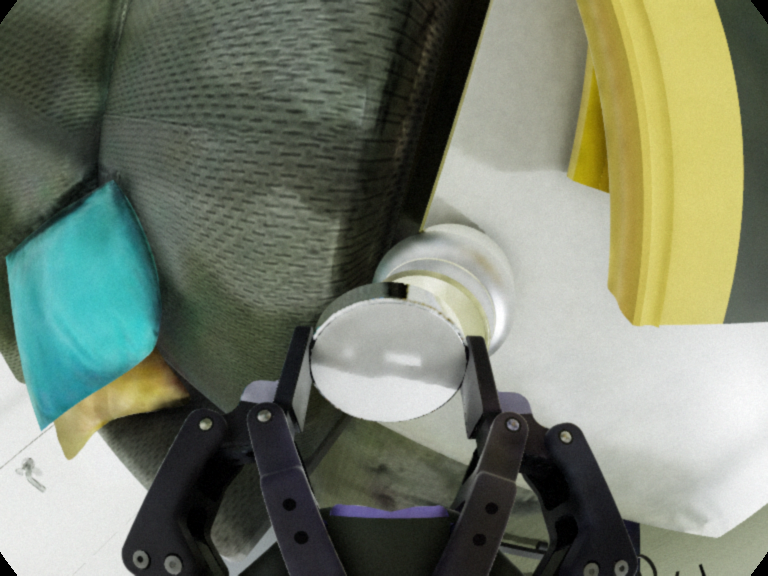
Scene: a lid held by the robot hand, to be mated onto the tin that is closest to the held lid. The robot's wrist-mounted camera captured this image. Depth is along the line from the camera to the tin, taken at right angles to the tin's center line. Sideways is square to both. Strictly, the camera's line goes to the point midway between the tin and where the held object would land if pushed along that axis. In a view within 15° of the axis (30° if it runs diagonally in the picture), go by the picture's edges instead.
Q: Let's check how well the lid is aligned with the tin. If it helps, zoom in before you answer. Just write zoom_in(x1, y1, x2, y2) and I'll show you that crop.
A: zoom_in(300, 180, 610, 490)
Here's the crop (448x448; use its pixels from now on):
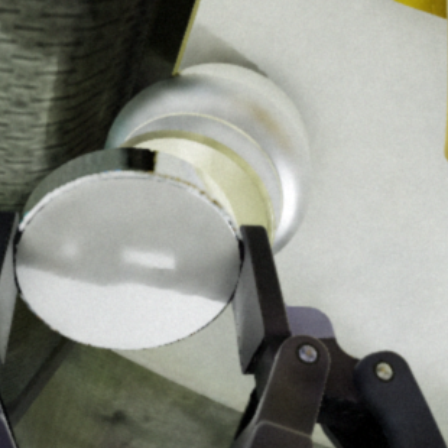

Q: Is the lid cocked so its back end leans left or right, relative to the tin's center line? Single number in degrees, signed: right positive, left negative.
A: 22

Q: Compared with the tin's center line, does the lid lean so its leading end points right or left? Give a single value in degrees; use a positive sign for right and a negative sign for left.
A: -22

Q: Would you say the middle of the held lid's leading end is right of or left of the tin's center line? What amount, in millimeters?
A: left, 8.9 mm

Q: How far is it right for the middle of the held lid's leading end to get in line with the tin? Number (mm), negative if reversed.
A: 8.9

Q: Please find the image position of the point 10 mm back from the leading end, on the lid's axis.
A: [127, 268]

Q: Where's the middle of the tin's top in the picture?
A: [179, 220]

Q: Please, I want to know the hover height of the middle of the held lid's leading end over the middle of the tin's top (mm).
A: 19.4 mm

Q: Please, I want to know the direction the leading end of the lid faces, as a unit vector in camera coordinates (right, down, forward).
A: [0.01, -0.44, 0.90]

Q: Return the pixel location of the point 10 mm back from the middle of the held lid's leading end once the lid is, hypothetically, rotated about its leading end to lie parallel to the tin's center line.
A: [113, 266]

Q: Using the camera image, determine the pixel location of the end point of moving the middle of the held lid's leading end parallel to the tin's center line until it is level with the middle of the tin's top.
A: [151, 212]

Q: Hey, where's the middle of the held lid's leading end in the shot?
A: [127, 246]

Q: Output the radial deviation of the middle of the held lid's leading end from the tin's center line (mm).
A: 9.6 mm
